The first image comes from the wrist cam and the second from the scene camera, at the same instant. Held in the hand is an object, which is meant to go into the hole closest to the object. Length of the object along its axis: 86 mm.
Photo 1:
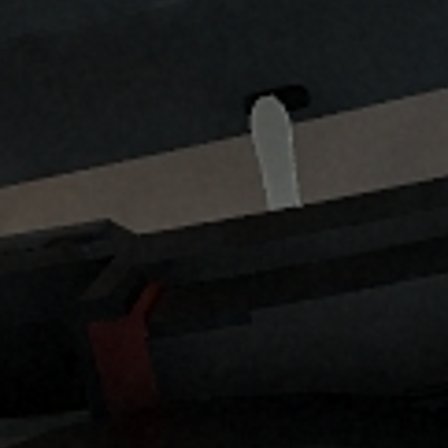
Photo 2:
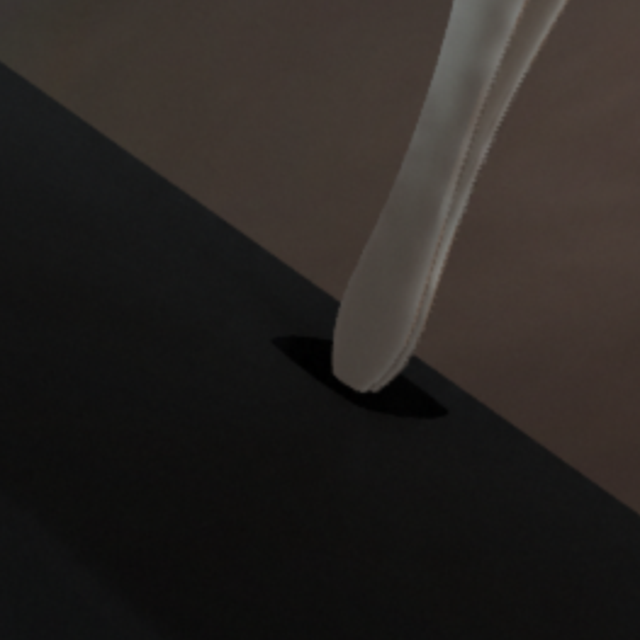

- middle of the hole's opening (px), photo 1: x=276, y=102
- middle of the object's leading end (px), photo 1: x=266, y=100
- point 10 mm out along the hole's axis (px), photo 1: x=285, y=157
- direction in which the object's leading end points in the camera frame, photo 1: [-0.16, -0.81, 0.56]
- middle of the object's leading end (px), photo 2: x=356, y=382
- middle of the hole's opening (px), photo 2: x=360, y=376
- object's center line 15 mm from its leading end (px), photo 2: x=438, y=176
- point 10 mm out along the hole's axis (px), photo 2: x=423, y=246
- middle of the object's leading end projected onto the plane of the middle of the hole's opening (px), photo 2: x=354, y=384
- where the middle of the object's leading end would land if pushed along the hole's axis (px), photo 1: x=265, y=99
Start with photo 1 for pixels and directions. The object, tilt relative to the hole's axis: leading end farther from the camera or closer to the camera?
farther
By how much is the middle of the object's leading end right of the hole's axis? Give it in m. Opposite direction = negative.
-0.0016
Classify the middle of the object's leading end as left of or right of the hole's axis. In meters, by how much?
0.0016 m left
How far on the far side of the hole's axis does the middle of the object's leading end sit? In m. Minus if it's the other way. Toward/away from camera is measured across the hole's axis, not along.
-0.0016
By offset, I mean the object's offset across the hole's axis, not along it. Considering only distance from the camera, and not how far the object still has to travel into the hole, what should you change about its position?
Move it farther from the camera
